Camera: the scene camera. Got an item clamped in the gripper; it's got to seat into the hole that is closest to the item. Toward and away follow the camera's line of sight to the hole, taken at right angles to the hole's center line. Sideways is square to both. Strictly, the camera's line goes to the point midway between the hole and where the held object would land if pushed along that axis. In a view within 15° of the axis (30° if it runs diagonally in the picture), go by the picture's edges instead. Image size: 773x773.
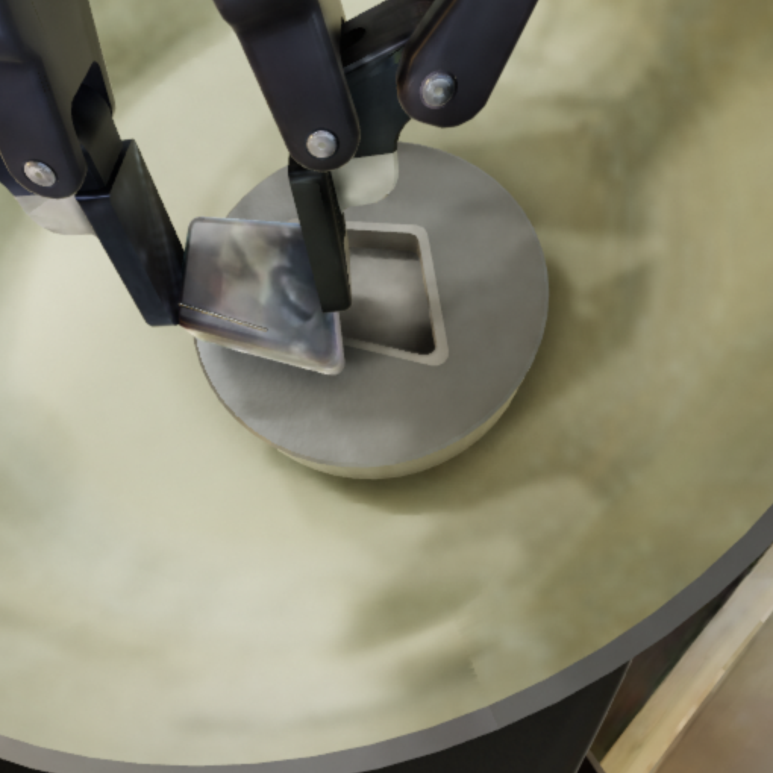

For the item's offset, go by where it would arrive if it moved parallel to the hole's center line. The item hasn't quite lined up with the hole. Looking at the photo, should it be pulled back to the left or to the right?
It should be pulled back to the right.

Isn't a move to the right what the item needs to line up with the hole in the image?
Yes

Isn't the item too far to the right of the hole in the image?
No

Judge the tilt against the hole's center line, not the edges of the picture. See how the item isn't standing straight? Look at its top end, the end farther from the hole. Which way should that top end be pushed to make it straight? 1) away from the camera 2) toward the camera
1

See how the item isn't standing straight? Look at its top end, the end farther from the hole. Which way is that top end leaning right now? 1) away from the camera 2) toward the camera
2
